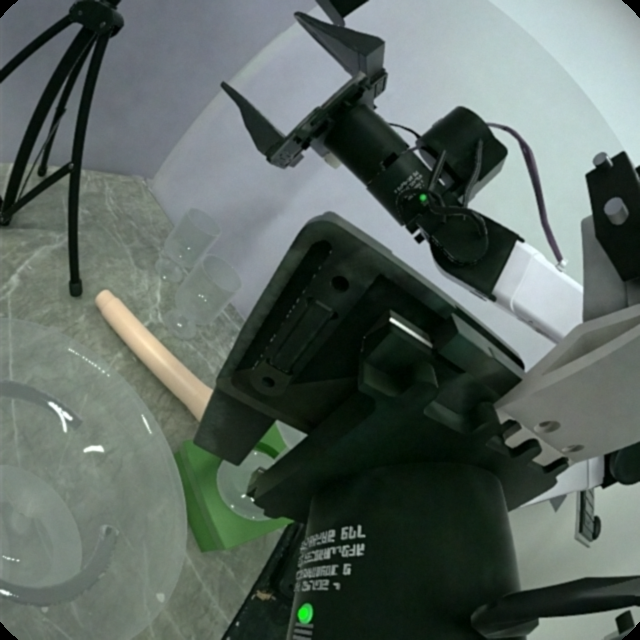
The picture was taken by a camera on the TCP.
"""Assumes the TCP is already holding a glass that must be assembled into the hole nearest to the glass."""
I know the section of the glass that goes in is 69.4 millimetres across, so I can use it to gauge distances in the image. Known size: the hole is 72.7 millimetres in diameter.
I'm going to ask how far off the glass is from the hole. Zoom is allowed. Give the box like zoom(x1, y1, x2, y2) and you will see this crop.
zoom(170, 440, 320, 590)
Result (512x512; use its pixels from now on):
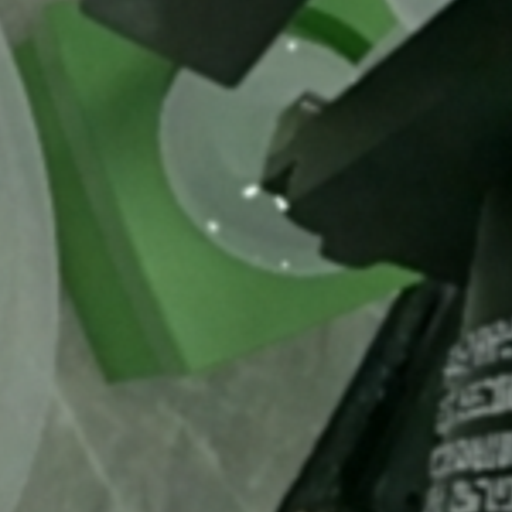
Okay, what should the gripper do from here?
Tilt the glass's rear end 8° toward the bottom of the picture, pivoting on its leading end. Shift the glass 3.6 mm right and 12.1 mm toward the top of the picture. Then slide it straight in.
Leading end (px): (285, 153)
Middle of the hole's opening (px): (292, 121)
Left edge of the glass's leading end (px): (159, 123)
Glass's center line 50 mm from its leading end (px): (363, 81)
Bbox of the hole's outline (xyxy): [164, 0, 412, 246]
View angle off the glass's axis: 30°
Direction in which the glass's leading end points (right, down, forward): [-0.51, 0.72, 0.48]
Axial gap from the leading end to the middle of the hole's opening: 8.2 mm
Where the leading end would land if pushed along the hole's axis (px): (276, 159)
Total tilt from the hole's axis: 9°
